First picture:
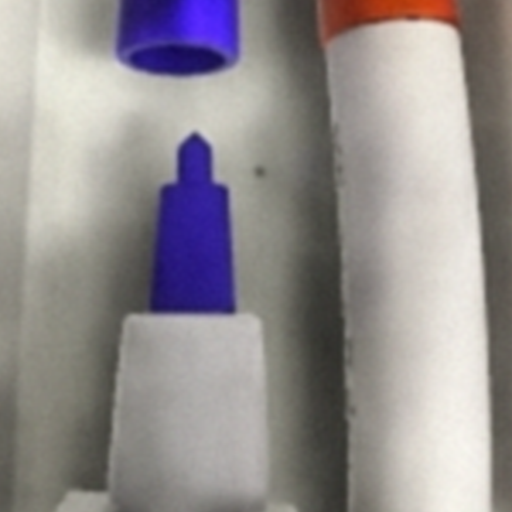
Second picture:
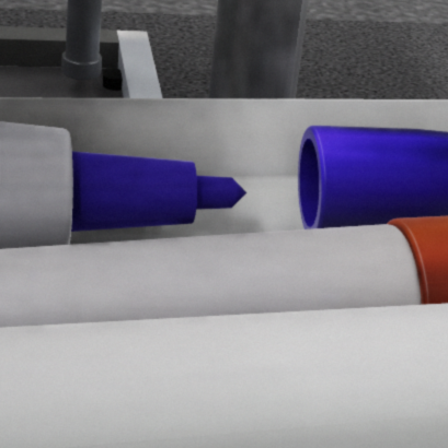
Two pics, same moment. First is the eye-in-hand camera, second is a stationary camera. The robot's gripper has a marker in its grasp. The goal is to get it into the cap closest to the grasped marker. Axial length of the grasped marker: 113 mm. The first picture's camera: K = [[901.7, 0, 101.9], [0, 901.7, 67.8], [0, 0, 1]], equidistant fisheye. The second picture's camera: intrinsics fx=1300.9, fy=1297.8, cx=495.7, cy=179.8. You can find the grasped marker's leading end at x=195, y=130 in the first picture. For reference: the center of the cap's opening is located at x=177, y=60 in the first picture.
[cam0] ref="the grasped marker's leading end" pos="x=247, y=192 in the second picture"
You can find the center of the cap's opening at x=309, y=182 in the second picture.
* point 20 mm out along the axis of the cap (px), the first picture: x=173, y=224
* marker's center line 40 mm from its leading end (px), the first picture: x=188, y=472
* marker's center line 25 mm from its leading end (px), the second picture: x=42, y=191
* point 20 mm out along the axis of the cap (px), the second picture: x=154, y=185
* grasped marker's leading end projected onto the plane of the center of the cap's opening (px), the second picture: x=312, y=191
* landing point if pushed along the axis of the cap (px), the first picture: x=196, y=61

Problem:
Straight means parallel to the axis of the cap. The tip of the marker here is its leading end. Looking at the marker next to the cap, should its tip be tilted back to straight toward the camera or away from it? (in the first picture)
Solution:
Its tip should be tilted back toward the camera.

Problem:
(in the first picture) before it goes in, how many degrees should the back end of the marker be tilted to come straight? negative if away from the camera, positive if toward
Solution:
-2°

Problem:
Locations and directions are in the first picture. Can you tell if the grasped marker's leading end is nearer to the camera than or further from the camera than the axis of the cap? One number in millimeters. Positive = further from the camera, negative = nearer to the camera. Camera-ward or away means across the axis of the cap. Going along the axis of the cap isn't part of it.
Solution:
0.4
